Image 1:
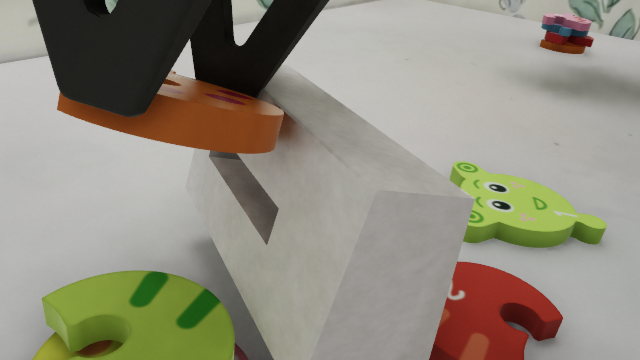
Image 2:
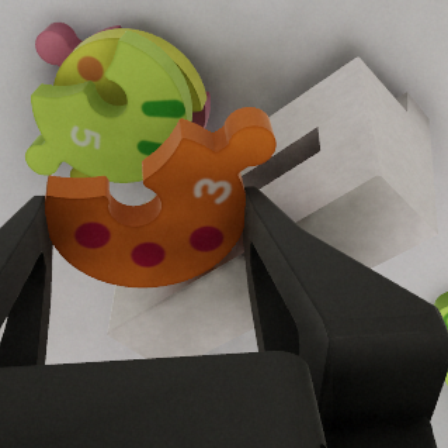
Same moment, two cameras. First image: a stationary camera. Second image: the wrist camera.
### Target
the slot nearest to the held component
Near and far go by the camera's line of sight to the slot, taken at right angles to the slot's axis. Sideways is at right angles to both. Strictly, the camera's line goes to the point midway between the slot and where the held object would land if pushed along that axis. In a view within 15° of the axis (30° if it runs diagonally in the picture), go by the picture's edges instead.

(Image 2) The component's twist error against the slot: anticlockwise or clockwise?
The twist error is anticlockwise.

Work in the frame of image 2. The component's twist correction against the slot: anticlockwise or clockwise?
The twist correction is clockwise.

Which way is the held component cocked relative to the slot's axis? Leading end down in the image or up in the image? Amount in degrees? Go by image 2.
5.9° down

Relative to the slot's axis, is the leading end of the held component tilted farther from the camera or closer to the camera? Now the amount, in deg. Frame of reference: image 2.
5.4° farther

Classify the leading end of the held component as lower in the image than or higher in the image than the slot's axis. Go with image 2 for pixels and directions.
Lower

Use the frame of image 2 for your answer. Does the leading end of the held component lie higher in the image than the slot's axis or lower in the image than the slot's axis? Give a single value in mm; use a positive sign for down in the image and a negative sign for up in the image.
23.6
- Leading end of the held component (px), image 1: [274, 124]
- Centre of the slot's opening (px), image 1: [238, 178]
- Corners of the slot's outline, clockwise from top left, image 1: [216, 126], [278, 208], [267, 245], [208, 156]
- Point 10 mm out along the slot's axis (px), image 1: [203, 175]
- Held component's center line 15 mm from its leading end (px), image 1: [212, 110]
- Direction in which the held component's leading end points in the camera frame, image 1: [0.89, 0.16, 0.43]
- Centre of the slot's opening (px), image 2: [246, 185]
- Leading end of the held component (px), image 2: [203, 261]
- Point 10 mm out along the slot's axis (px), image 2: [222, 164]
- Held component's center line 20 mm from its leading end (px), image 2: [158, 217]
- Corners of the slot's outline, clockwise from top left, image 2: [182, 214], [318, 126], [320, 151], [180, 238]
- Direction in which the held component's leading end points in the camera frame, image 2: [0.56, 0.58, 0.60]
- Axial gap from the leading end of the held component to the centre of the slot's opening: 1.3 mm
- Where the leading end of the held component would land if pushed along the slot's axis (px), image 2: [207, 263]
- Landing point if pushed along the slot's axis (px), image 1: [279, 125]

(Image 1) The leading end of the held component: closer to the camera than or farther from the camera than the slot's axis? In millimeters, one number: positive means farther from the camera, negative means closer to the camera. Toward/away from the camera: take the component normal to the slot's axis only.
-20.8
